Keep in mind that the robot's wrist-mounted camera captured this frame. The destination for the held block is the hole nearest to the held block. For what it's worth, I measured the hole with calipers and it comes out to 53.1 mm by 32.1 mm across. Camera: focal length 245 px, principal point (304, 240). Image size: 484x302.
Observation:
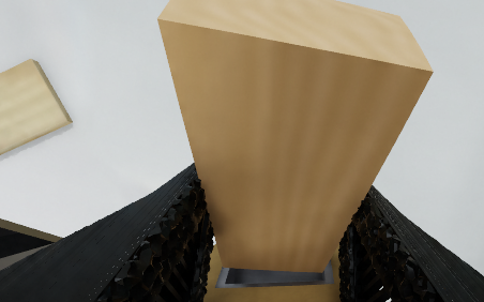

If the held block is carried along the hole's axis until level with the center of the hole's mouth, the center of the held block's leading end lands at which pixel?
(277, 262)
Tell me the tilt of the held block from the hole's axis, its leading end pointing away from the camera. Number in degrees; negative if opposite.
24.9
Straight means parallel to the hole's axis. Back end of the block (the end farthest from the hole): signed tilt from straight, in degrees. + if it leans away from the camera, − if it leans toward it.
-24.9°
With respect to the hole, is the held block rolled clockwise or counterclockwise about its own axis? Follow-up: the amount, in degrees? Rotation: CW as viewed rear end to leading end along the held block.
1.2 degrees counterclockwise
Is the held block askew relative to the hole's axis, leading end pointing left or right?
left
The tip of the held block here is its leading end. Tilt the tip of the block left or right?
Right
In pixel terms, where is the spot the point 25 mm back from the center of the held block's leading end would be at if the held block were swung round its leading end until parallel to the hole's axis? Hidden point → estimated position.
(270, 204)
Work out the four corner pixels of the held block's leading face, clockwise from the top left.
(231, 219), (319, 226), (322, 273), (222, 268)
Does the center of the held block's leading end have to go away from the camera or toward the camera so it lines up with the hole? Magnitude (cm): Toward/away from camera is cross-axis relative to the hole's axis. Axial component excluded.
0.0 cm
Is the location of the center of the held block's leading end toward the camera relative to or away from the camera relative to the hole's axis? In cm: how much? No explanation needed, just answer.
0.0 cm
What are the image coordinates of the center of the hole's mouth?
(277, 262)
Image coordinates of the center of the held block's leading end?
(275, 245)
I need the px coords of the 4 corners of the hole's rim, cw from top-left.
(236, 247), (320, 245), (325, 280), (224, 284)
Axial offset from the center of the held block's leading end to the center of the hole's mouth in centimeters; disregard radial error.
1.2 cm
